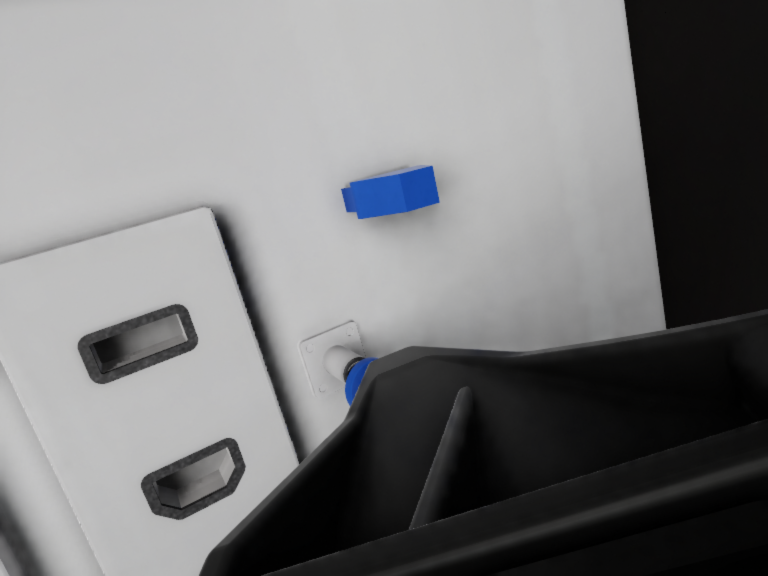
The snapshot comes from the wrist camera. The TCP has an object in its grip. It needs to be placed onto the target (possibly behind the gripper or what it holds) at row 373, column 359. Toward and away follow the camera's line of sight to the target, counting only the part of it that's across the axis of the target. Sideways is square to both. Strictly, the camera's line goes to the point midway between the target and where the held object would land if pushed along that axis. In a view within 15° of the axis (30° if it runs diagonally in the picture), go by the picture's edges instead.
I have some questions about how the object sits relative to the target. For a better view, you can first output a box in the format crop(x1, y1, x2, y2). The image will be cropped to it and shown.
crop(330, 340, 430, 440)
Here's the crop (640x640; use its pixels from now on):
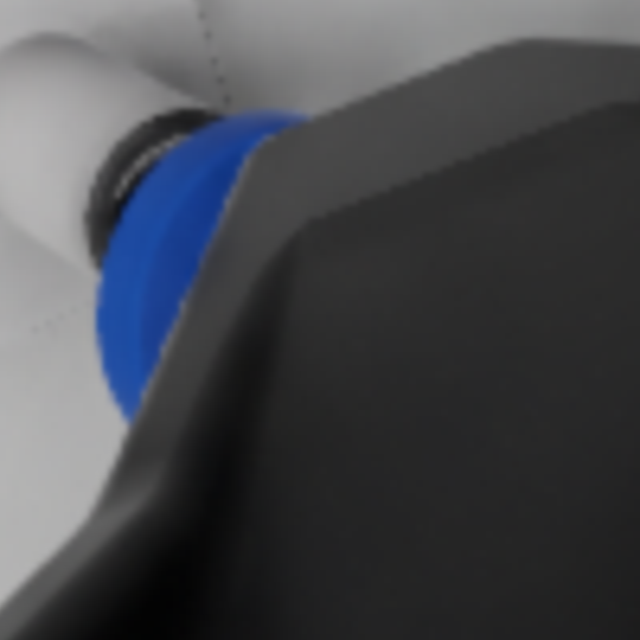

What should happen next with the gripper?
Swing the object's back end 7° toward the bottom of the picture and 3° toward the viewer, pivoting on its leading end. Shift the object 1.2 mm toward the top of the picture and 1.9 mm toward the viewer. Then guide it straight on.

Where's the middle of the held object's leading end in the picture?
(251, 292)

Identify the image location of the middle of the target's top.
(187, 214)

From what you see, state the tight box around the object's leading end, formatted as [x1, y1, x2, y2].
[89, 107, 404, 476]

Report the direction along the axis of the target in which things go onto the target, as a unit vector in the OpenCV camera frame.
[-0.46, -0.11, 0.88]

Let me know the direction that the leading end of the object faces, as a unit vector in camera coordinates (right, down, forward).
[-0.55, -0.04, 0.83]

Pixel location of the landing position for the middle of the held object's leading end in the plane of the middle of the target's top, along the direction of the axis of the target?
(206, 263)

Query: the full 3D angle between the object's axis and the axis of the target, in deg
7
